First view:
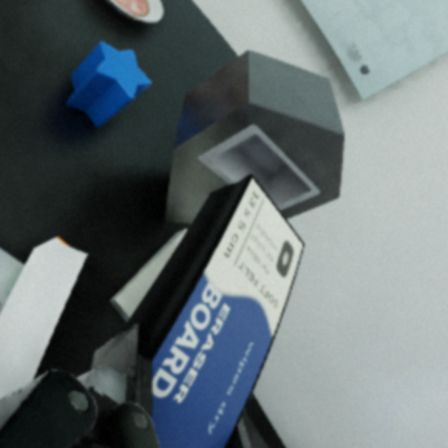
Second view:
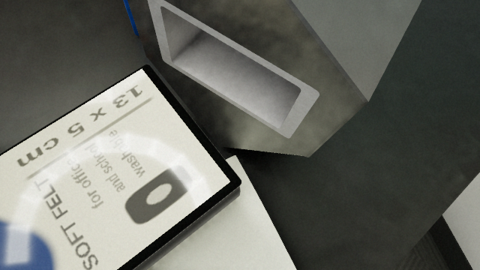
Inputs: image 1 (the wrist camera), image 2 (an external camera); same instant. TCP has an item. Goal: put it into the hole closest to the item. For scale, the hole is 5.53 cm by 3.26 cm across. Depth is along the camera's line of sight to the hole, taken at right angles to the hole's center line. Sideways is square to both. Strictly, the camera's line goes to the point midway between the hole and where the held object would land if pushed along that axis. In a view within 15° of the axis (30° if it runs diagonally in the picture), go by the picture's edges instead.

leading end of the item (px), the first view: (259, 217)
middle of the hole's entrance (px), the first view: (262, 176)
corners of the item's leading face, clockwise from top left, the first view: (210, 190), (252, 171), (306, 244), (264, 255)
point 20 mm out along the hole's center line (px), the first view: (262, 205)
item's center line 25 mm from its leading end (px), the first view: (244, 252)
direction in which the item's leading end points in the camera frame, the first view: [0.45, -0.57, 0.69]
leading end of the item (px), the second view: (198, 132)
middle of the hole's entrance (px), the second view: (226, 73)
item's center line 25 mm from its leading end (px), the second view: (138, 174)
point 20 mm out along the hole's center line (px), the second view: (194, 113)
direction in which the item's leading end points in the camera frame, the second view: [0.79, -0.58, 0.21]
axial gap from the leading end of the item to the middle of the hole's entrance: 23.6 mm
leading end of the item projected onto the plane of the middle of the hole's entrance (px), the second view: (234, 86)
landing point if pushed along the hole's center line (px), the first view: (259, 183)

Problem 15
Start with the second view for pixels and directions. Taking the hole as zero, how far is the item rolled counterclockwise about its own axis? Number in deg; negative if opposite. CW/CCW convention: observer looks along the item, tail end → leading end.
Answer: +1

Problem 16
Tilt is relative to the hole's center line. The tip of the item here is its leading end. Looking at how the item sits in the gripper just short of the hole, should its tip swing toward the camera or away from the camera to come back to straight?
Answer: Its tip should swing 11° away from the camera.

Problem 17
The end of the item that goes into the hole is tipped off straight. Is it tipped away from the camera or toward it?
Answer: toward

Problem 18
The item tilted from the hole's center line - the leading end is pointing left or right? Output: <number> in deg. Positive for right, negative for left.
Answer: +17

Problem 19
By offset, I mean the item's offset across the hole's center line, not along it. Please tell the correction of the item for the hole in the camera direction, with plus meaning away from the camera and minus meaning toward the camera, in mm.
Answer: -3.7 mm

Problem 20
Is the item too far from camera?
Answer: Yes

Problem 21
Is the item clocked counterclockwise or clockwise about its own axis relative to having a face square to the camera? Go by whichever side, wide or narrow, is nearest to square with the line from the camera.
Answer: counterclockwise

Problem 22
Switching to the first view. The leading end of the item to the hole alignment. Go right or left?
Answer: right

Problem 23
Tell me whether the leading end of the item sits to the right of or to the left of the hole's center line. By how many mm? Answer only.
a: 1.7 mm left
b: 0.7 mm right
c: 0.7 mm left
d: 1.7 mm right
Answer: a

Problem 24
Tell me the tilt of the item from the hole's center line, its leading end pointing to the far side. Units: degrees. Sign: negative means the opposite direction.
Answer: +12

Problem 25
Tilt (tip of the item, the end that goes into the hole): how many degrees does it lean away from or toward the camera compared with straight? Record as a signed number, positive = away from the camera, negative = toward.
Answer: 12°
